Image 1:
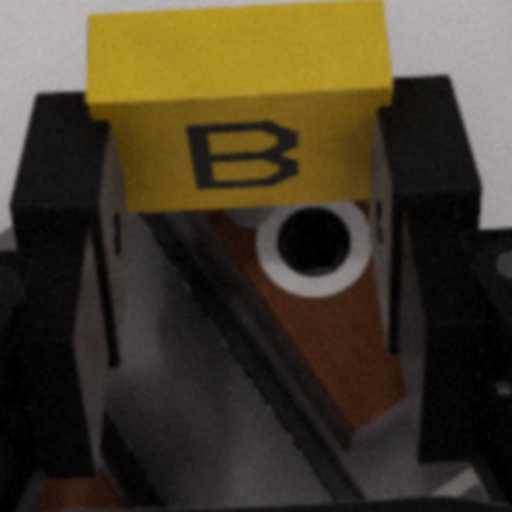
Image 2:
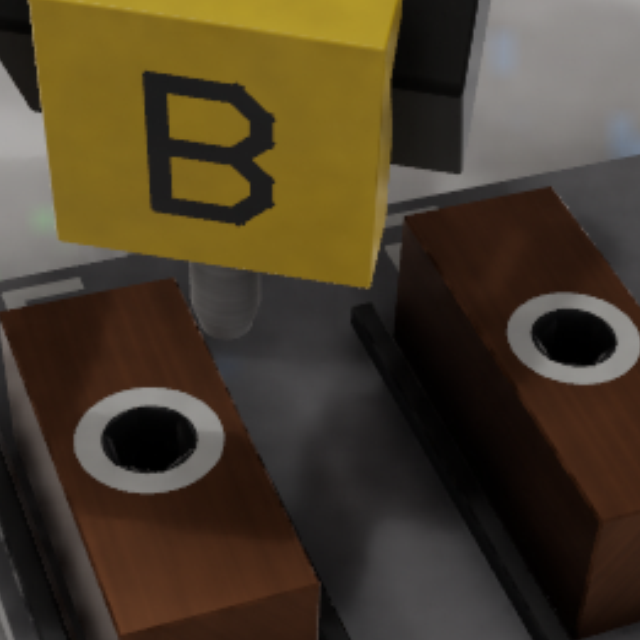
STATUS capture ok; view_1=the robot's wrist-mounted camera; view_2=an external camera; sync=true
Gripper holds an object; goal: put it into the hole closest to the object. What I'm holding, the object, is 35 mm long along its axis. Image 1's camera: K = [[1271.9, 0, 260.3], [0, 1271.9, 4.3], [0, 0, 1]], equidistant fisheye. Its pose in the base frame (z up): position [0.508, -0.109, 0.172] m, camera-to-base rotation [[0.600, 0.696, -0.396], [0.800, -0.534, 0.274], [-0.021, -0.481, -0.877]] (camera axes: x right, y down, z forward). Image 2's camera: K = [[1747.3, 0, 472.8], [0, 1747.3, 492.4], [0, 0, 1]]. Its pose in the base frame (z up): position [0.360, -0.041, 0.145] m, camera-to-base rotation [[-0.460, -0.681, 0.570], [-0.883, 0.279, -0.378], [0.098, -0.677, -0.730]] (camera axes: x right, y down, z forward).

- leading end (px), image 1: [251, 210]
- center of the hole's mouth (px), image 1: [314, 241]
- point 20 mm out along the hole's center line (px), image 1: [317, 183]
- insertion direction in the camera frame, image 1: [0.02, 0.48, 0.88]
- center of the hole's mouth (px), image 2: [149, 438]
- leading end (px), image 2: [226, 323]
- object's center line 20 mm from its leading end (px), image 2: [222, 146]
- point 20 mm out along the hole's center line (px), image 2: [140, 276]
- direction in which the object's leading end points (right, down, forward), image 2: [-0.10, 0.63, 0.77]
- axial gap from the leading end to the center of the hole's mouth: 15.3 mm
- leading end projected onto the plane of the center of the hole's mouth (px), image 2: [227, 443]
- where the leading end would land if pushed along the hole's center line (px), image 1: [254, 252]

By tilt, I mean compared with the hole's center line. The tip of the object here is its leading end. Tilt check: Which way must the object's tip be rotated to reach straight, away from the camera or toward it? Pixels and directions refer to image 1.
The tip must be rotated 4° away from the camera.

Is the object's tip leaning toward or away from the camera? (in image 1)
It's leaning toward the camera.

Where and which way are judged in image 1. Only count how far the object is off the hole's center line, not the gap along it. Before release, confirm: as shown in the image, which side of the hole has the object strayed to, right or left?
Left

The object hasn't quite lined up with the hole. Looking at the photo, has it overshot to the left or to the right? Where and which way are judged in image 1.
It has overshot to the left.

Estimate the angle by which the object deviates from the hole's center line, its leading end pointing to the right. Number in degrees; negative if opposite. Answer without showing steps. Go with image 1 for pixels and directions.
0

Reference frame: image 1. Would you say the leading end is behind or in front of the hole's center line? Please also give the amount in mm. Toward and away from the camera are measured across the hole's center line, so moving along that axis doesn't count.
1.2 mm in front

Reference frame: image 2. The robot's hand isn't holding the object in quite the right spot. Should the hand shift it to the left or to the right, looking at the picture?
It should shift it to the left.

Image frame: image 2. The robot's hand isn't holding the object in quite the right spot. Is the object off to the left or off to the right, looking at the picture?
It's off to the right.
